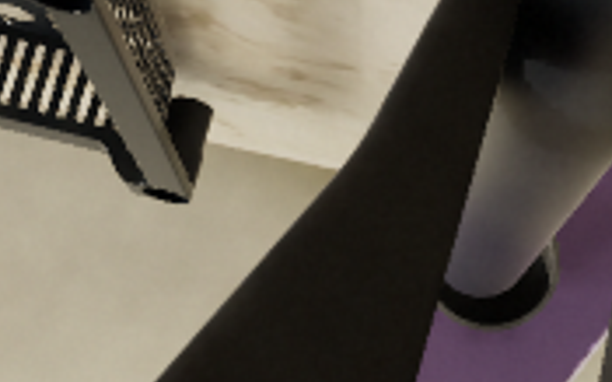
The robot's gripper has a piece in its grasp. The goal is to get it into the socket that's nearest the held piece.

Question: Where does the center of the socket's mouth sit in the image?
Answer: (490, 261)

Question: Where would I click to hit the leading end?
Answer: (480, 248)

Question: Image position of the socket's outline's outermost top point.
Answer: (490, 199)

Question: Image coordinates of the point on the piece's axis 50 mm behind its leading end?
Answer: (523, 169)

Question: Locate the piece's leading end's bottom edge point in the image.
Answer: (480, 297)

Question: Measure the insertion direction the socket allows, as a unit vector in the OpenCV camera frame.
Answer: [0.01, 0.31, 0.95]

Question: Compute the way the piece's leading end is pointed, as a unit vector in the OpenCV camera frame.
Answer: [-0.11, 0.26, 0.96]

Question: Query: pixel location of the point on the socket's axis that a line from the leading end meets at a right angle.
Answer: (490, 252)

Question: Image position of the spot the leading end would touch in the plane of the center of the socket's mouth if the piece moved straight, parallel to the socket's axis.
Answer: (480, 257)

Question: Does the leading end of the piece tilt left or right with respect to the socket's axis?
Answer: Left

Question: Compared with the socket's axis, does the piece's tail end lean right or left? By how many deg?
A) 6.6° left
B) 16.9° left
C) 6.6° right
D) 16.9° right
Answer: C

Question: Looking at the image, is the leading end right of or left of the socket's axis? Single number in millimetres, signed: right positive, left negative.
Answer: -1.8

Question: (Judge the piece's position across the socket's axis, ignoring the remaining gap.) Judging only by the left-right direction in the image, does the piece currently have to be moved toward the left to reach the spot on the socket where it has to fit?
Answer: No

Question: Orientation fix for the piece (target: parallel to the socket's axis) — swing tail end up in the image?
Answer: Yes

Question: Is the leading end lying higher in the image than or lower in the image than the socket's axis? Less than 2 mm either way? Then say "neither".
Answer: neither
